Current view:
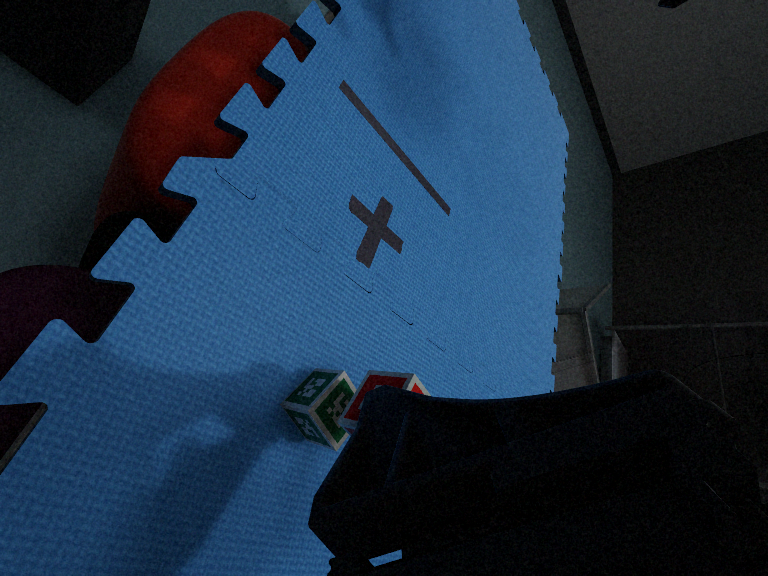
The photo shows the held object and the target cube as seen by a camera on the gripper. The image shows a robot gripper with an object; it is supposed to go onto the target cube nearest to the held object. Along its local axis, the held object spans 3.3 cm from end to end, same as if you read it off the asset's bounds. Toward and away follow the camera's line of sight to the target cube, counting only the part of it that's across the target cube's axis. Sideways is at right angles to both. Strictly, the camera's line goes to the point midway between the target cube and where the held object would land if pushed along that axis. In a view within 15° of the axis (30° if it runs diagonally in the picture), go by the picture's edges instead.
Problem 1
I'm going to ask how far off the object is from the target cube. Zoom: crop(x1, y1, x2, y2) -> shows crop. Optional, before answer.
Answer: crop(260, 360, 420, 520)
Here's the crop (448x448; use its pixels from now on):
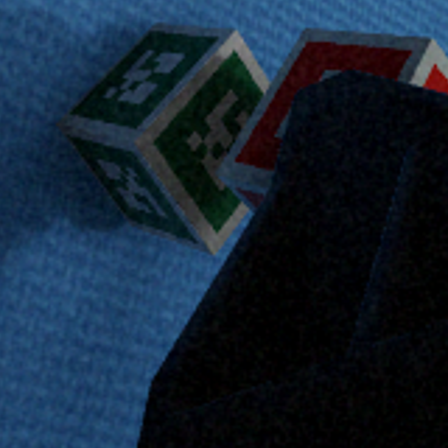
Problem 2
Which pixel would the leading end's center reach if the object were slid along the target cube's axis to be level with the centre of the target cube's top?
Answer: [226, 131]
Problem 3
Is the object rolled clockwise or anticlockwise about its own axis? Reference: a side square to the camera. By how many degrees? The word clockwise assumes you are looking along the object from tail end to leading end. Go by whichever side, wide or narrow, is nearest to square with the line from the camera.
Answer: clockwise, 26°
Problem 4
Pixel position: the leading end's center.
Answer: [308, 147]
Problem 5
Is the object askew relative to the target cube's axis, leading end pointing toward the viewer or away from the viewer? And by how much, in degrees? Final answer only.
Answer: toward, 1°
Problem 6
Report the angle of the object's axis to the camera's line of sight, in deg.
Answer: 45°
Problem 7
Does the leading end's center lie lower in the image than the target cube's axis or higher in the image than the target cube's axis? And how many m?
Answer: higher, 0.0017 m
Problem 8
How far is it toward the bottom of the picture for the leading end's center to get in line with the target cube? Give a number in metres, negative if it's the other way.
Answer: +0.0017
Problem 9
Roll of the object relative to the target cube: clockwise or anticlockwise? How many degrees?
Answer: anticlockwise, 9°
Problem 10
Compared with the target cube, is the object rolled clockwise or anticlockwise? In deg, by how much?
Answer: anticlockwise, 9°
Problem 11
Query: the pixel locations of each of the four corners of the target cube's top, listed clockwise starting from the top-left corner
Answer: [237, 27], [305, 136], [214, 258], [133, 143]
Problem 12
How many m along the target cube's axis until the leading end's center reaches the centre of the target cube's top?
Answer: 0.0254 m
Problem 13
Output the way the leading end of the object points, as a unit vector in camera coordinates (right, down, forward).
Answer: [-0.72, 0.11, 0.68]
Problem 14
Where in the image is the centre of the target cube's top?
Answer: [226, 139]
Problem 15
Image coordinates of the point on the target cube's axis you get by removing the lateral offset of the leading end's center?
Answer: [307, 157]
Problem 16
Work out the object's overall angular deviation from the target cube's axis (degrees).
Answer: 1°
